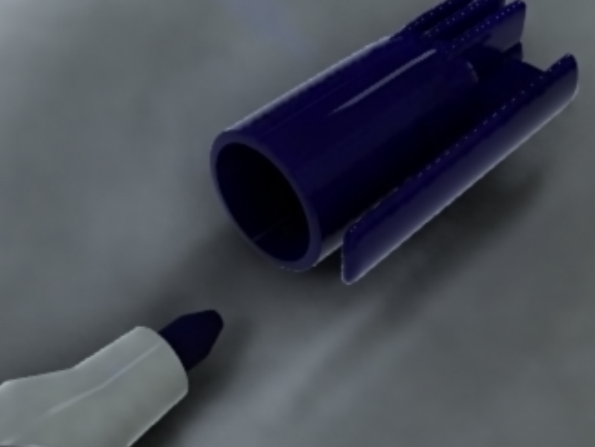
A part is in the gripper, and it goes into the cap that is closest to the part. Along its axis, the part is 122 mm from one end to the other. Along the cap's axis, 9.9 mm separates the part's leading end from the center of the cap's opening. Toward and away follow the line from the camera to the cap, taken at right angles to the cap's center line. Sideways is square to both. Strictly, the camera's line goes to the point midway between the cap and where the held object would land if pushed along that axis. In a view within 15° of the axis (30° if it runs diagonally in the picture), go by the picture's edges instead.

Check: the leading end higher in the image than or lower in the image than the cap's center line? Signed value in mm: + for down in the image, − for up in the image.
6.4
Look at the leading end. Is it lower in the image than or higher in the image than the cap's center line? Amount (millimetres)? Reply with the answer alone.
6.4 mm lower
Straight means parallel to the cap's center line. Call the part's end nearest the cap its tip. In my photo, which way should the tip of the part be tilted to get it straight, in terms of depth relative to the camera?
Toward the camera
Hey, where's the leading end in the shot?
(219, 315)
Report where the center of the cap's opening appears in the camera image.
(261, 203)
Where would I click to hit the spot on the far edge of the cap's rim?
(236, 222)
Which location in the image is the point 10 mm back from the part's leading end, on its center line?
(138, 378)
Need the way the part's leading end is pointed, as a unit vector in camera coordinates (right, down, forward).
[0.69, -0.43, 0.59]
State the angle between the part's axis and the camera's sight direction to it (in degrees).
61
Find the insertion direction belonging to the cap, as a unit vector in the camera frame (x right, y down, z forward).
[0.74, -0.46, 0.50]
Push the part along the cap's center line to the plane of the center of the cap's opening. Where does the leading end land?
(295, 259)
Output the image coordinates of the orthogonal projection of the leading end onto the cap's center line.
(183, 255)
